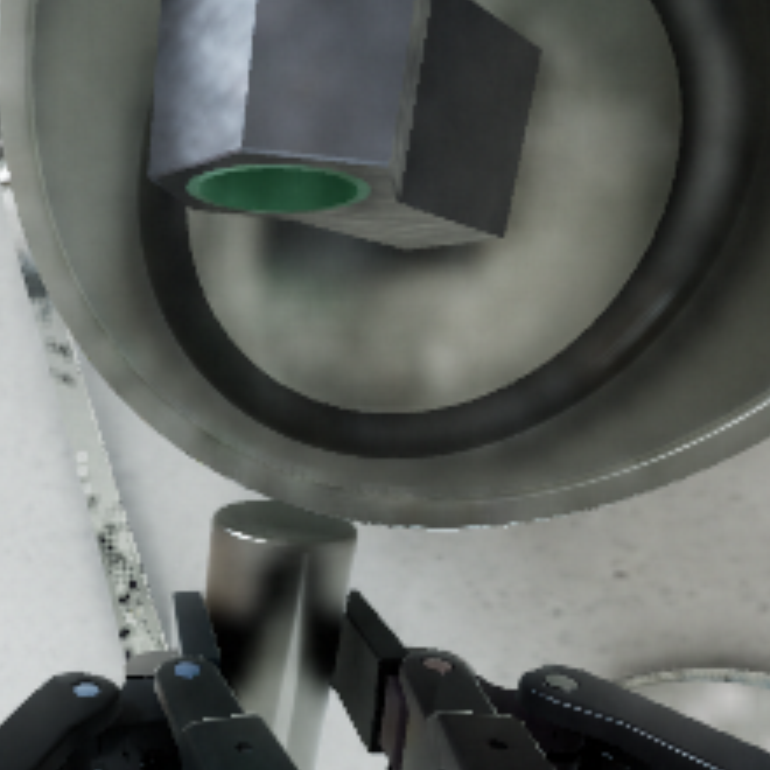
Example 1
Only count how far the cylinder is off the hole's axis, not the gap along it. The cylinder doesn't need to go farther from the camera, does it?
Yes, it does.

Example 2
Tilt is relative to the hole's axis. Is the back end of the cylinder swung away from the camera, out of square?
Yes

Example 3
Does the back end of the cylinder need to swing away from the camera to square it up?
No

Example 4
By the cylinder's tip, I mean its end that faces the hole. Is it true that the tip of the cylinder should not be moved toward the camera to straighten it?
Yes

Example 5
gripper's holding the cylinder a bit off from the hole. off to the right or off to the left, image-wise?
to the right

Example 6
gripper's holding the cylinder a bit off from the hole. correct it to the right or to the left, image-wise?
to the left

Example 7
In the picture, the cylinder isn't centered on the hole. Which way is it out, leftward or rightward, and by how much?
Rightward, 11 mm
